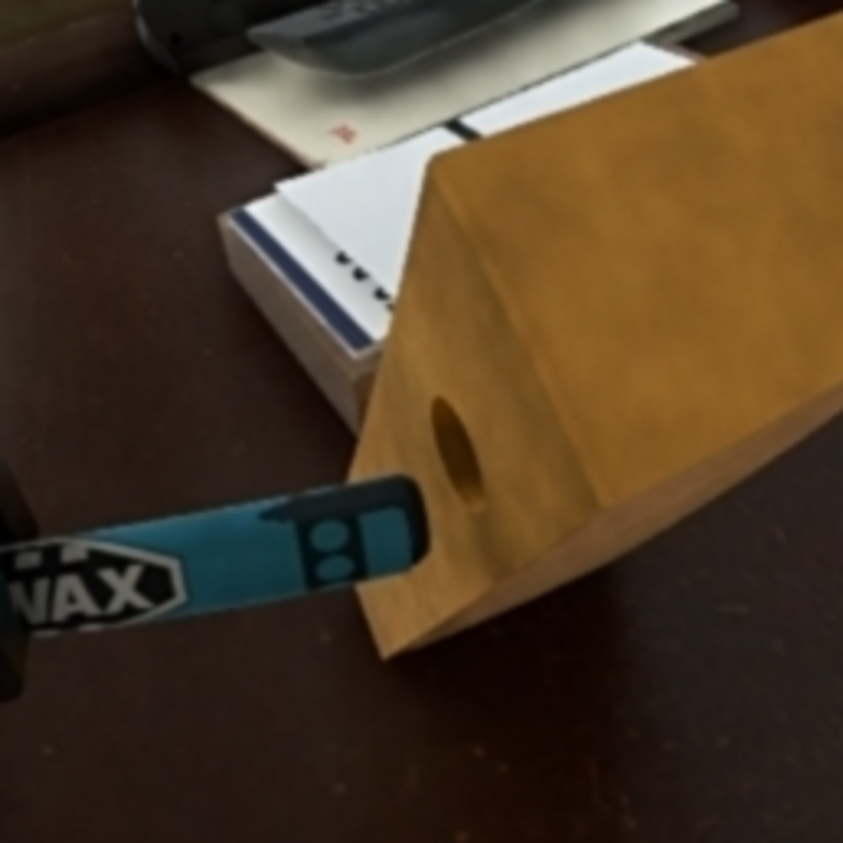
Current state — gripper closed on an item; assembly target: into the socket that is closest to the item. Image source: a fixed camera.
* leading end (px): [427, 514]
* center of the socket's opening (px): [456, 454]
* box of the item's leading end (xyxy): [417, 469, 438, 559]
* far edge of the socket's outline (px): [442, 462]
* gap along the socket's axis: 3.6 mm
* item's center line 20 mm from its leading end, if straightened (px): [195, 599]
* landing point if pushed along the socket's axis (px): [467, 497]
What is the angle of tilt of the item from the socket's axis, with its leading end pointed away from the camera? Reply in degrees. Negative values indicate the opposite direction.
-6
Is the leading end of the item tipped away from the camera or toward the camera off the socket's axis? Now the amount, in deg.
6° toward
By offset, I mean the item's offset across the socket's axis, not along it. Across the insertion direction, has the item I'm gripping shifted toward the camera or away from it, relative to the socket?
It has shifted away from the camera.
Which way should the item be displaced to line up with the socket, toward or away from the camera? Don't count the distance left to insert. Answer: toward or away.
toward
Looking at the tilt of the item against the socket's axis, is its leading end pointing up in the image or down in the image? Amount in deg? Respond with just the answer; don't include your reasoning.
9° down
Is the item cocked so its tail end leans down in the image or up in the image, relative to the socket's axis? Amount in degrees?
9° up
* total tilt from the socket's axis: 11°
